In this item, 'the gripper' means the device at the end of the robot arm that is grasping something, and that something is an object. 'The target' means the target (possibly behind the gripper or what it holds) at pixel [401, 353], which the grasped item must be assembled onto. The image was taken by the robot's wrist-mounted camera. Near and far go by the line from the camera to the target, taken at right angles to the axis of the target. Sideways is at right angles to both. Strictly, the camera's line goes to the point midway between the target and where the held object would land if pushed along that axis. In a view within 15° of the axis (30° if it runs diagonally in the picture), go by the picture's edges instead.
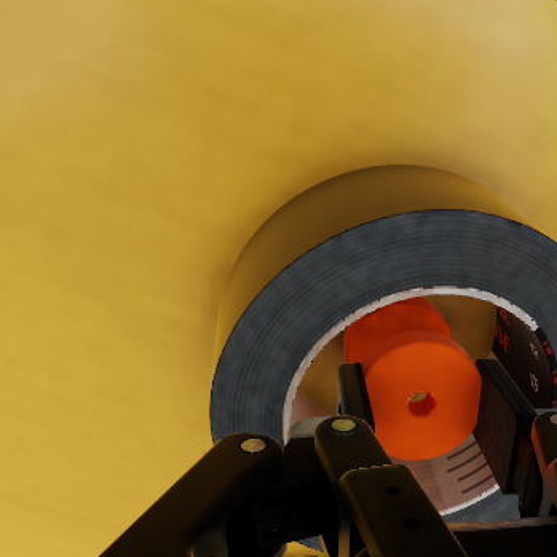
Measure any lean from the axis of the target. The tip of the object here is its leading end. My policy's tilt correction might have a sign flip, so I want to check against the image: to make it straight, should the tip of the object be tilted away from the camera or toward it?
The tip should be tilted toward the camera.
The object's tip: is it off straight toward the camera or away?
Away, by 9°.
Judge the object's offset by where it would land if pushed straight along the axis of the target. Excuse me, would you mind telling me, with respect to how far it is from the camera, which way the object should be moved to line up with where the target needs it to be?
Farther from the camera
